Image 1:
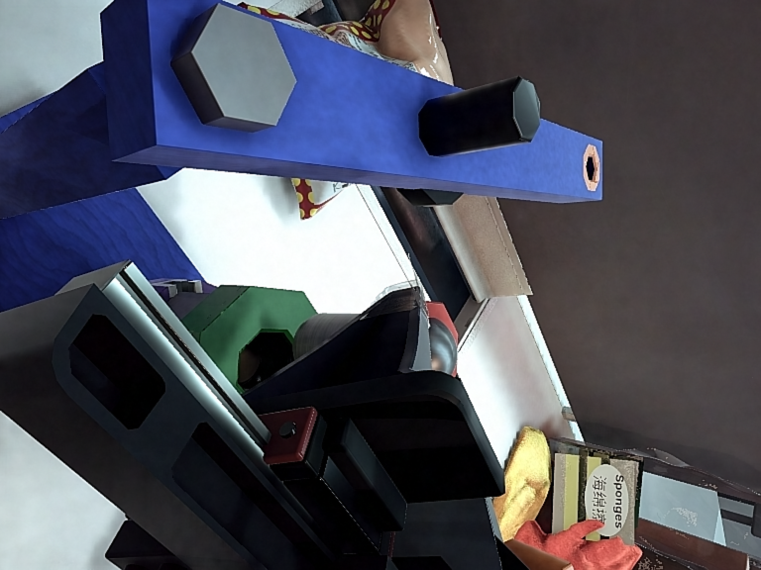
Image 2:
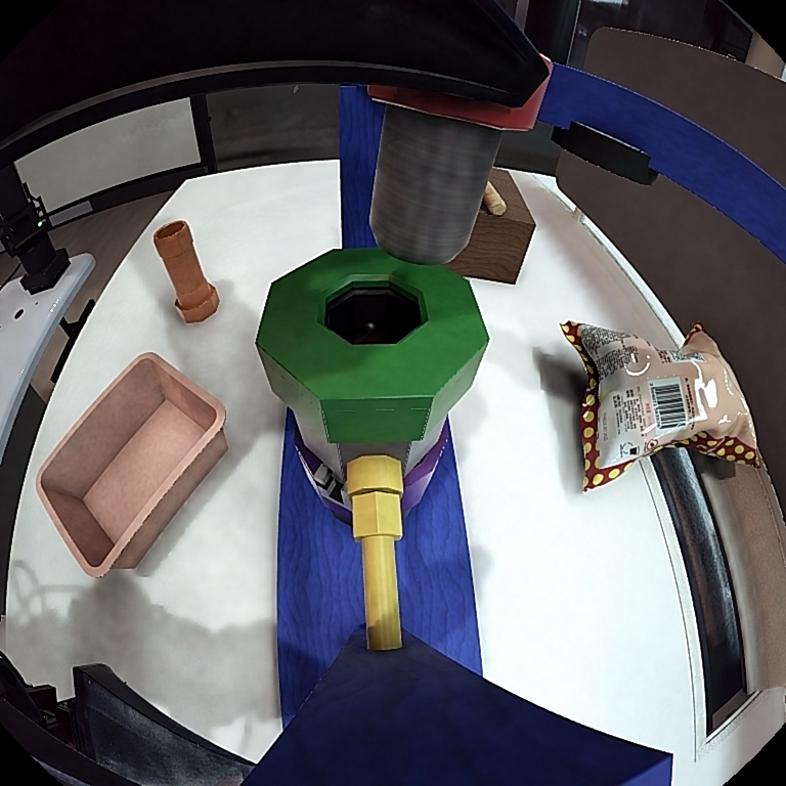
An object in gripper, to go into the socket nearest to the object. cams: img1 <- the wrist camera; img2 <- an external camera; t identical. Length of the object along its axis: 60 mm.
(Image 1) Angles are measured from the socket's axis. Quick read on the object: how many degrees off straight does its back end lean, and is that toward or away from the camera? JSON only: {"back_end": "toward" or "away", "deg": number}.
{"back_end": "away", "deg": 2}
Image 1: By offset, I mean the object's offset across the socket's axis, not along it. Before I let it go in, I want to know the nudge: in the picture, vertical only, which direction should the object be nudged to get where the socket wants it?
Down
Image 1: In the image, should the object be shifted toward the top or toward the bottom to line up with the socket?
Toward the bottom
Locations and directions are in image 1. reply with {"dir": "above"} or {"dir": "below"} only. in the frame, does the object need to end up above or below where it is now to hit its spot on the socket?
{"dir": "below"}
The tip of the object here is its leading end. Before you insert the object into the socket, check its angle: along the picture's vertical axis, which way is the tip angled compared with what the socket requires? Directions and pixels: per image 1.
Down
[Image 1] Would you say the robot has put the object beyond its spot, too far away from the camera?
Yes
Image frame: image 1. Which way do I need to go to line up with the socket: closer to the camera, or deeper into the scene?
Closer to the camera.
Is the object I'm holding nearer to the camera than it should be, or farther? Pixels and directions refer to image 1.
It's farther than it should be.
